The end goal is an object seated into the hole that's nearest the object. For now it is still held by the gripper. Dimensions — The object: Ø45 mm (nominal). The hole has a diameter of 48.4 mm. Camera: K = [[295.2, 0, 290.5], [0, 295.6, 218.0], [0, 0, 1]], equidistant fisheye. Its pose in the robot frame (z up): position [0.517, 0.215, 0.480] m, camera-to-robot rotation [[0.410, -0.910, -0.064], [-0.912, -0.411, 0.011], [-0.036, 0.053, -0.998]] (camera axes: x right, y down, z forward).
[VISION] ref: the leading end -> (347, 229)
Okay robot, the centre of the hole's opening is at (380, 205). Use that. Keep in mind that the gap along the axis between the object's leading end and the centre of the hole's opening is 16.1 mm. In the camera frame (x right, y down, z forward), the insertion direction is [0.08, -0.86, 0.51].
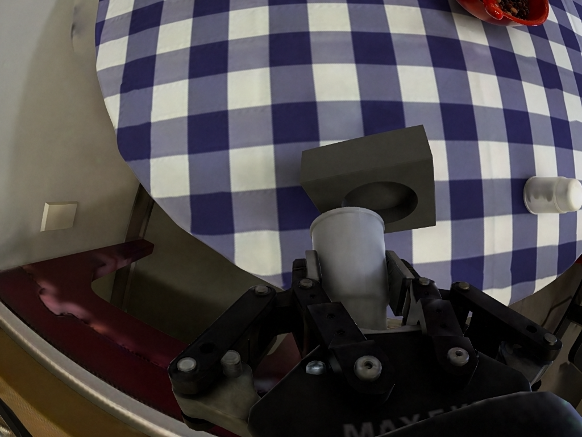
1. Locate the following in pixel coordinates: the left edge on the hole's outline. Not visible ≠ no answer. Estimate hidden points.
(341, 207)
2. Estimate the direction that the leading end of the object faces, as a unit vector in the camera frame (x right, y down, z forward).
[0.03, -0.82, 0.58]
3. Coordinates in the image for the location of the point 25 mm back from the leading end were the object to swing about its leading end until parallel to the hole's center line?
(347, 268)
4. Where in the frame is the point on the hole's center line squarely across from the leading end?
(382, 227)
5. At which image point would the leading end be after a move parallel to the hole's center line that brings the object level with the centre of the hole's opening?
(346, 206)
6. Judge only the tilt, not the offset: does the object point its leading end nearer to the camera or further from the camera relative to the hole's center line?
Further
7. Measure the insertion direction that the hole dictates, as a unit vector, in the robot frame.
[0.78, 0.29, -0.55]
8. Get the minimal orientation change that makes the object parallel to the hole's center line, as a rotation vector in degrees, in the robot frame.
[0, -5, -2]
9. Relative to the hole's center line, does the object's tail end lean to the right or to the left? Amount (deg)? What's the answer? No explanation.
4° right
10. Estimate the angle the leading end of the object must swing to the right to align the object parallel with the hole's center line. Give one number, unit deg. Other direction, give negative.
+4
